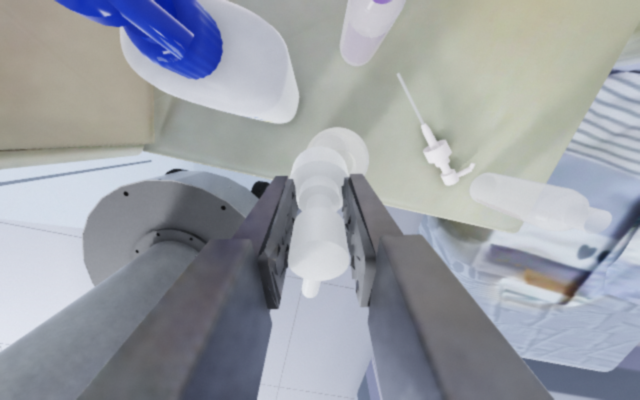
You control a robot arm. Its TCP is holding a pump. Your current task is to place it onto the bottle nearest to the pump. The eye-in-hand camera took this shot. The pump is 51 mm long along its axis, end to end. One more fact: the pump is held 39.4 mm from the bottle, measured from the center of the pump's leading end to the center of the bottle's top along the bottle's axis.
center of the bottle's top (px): (337, 163)
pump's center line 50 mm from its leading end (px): (316, 265)
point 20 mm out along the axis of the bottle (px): (340, 168)
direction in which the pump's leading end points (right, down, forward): [0.01, -0.59, 0.81]
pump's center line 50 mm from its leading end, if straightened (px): (317, 209)
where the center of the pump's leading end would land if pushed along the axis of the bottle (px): (320, 162)
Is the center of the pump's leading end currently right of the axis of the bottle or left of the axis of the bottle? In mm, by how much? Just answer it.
left, 11.4 mm
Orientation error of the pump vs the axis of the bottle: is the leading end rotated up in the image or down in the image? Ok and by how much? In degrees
up, 19 degrees
